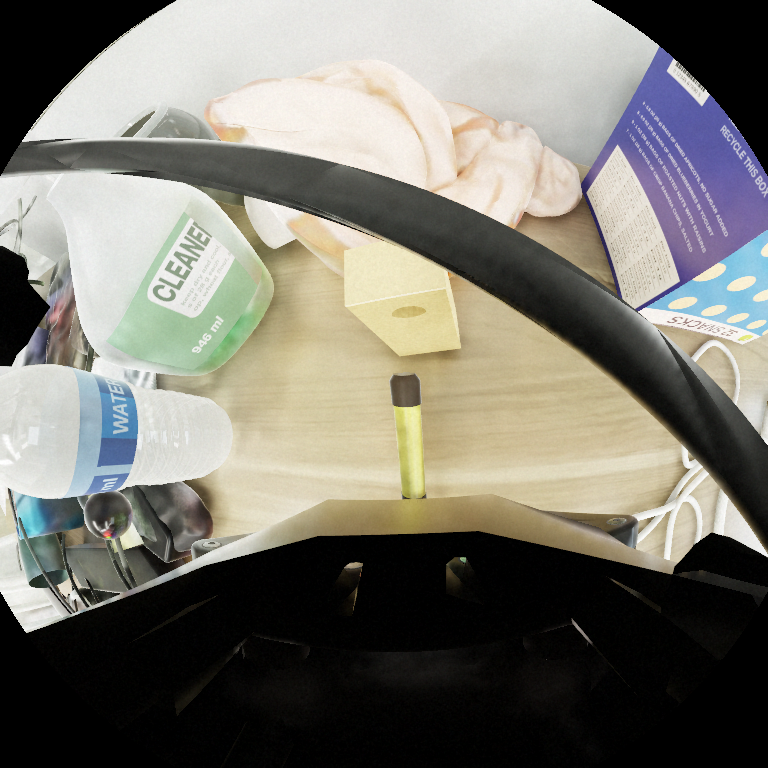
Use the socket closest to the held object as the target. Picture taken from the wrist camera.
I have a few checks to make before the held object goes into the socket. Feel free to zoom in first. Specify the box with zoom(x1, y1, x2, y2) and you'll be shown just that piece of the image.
zoom(280, 280, 500, 500)
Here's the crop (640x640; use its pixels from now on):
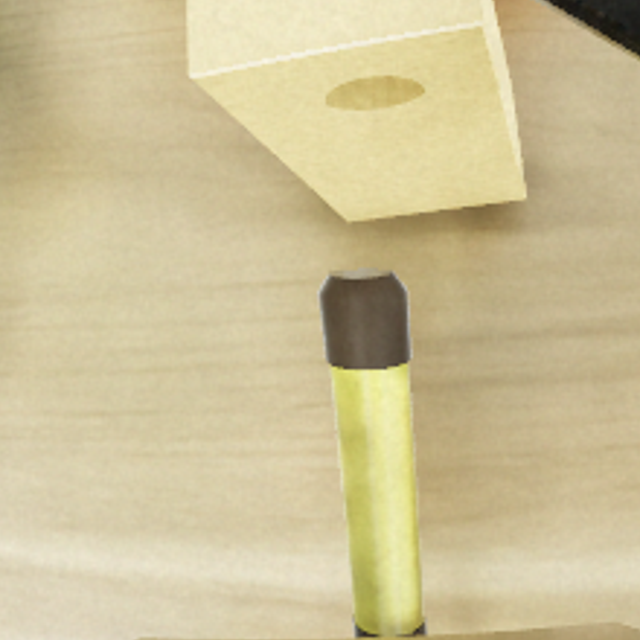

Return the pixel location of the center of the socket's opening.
(373, 94)

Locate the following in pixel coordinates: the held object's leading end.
(359, 273)

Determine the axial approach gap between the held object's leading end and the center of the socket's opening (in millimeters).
27.6

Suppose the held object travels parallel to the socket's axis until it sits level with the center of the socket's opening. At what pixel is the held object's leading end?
(346, 102)

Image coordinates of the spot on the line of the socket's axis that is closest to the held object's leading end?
(388, 267)

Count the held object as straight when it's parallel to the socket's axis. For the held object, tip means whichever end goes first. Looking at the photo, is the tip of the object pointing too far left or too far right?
It's pointing too far right.

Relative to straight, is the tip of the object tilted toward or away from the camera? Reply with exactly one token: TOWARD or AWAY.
TOWARD

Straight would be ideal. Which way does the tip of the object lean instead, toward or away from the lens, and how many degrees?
Toward the lens, 22°

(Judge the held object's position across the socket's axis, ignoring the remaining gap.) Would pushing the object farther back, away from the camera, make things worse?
Yes

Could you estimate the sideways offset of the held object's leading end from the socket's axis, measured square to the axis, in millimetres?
5.0

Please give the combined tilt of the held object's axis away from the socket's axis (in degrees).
22
